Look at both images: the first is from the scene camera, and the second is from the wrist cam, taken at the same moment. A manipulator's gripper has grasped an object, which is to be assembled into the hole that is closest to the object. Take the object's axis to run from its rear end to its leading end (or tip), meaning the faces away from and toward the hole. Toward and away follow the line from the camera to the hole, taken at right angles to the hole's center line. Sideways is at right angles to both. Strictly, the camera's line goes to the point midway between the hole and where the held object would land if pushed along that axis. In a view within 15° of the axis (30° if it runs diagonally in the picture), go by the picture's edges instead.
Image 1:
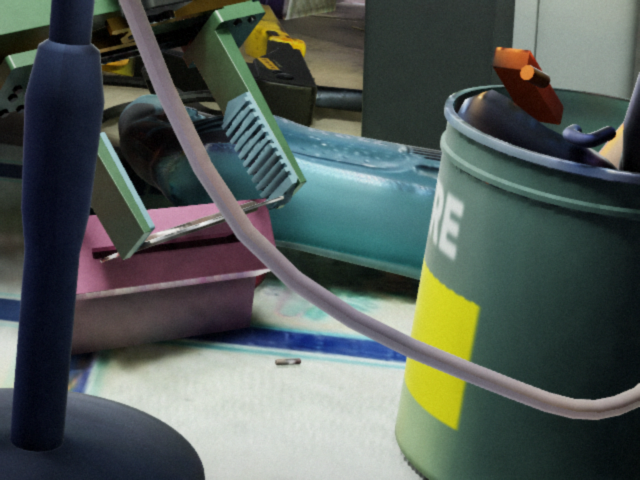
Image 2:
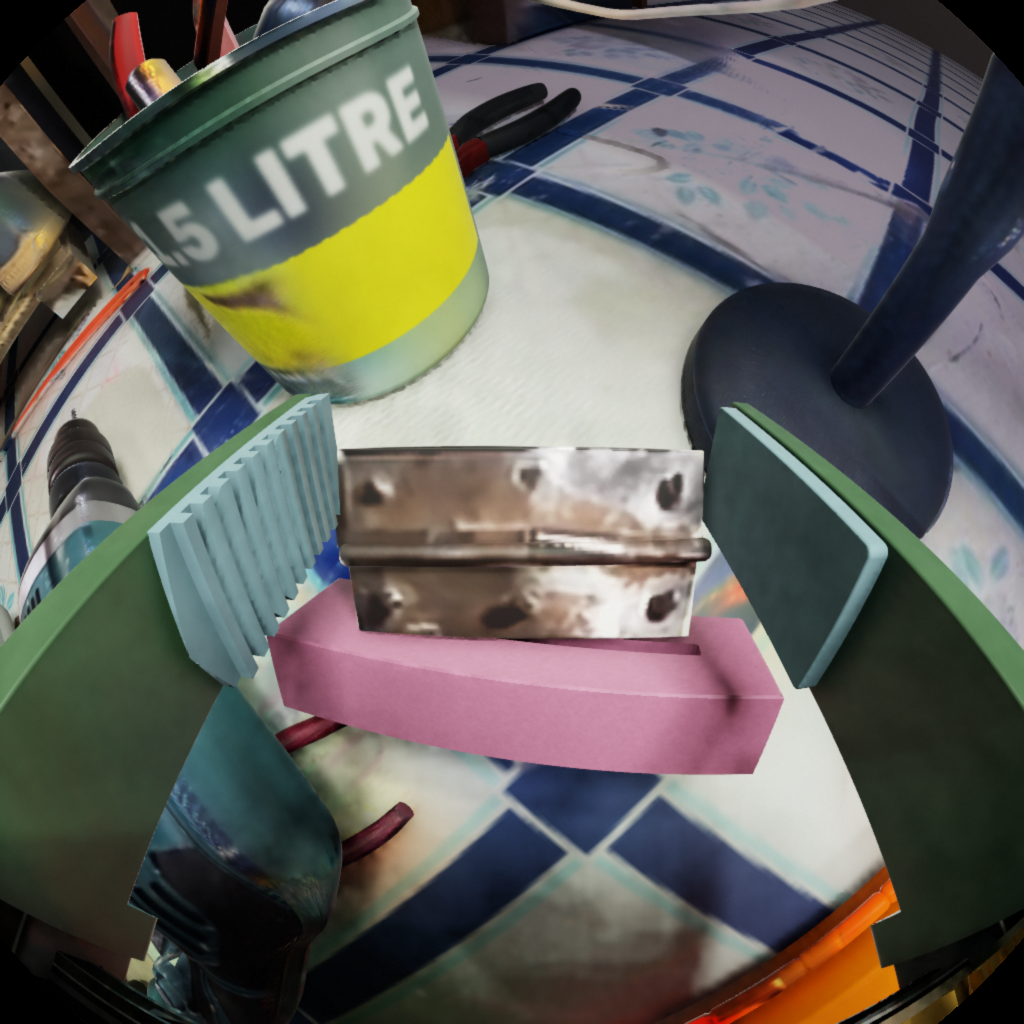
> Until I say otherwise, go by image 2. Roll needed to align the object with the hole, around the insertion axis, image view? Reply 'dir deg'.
cw 10

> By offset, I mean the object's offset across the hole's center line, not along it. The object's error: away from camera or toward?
Toward the camera.

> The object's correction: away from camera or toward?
Away from the camera.

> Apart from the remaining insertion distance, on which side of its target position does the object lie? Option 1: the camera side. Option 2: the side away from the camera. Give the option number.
1
